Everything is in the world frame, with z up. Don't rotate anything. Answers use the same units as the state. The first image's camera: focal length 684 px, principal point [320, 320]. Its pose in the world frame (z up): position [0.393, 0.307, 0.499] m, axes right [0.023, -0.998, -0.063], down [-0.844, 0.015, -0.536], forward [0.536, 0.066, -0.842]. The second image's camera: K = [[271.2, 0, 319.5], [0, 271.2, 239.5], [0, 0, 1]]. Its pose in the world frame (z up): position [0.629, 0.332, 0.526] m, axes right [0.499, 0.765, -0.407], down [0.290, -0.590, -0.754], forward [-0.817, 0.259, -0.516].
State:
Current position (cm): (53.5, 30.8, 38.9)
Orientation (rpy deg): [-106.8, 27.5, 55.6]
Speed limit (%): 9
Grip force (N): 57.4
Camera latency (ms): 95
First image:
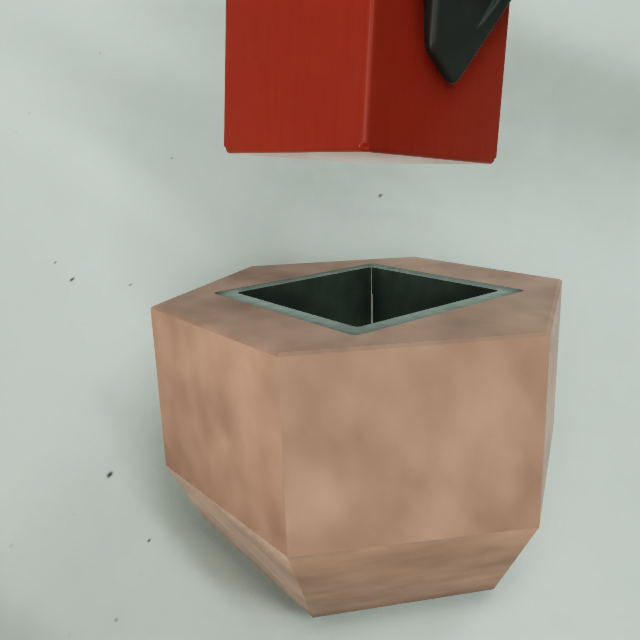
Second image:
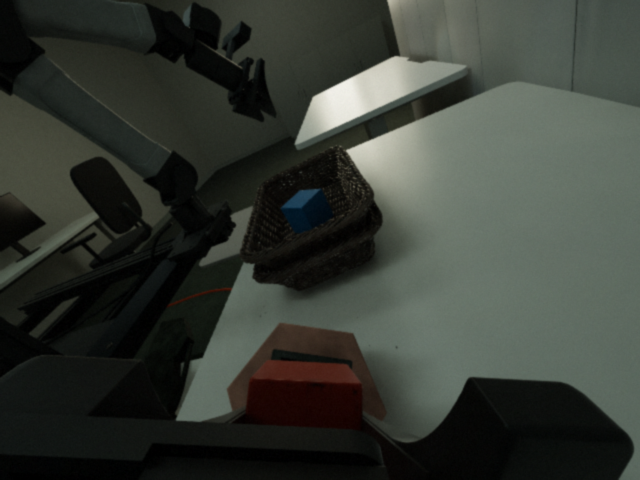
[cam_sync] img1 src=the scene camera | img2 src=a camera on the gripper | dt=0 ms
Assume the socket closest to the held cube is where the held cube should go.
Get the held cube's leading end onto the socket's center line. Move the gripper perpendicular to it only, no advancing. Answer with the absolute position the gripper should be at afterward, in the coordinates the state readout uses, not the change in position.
(53.7, 30.7, 38.7)
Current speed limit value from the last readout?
9%
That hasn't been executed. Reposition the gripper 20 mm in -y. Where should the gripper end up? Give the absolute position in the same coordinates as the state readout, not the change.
(53.5, 28.8, 38.9)
